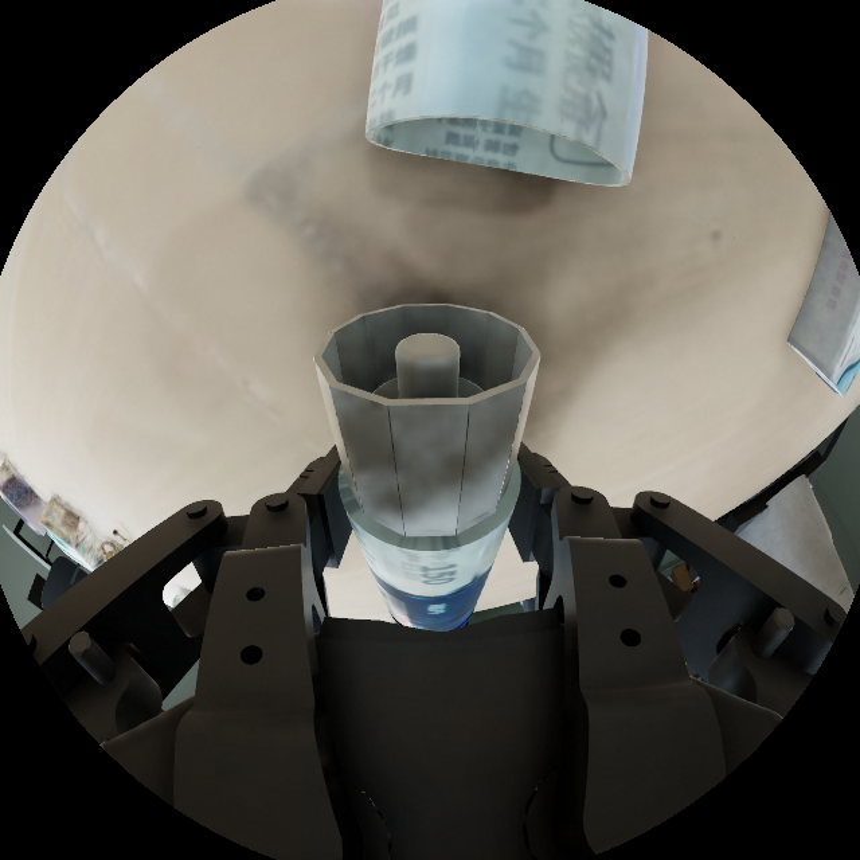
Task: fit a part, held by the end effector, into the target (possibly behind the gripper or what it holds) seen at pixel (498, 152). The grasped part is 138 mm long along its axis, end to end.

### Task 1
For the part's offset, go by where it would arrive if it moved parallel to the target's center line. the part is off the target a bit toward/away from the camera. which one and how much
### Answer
toward, 10.5 mm
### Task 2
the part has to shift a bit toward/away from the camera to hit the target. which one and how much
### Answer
away, 10.5 mm
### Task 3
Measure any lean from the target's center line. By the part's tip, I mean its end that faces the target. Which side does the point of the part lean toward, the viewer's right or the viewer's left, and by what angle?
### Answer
The viewer's left, 6°
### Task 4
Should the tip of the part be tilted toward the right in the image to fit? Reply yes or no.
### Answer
yes
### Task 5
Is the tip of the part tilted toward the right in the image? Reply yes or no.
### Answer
no
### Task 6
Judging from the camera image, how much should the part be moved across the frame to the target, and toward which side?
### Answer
8.1 mm toward the right
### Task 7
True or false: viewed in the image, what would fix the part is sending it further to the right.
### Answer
True
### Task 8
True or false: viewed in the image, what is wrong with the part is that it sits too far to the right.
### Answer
False
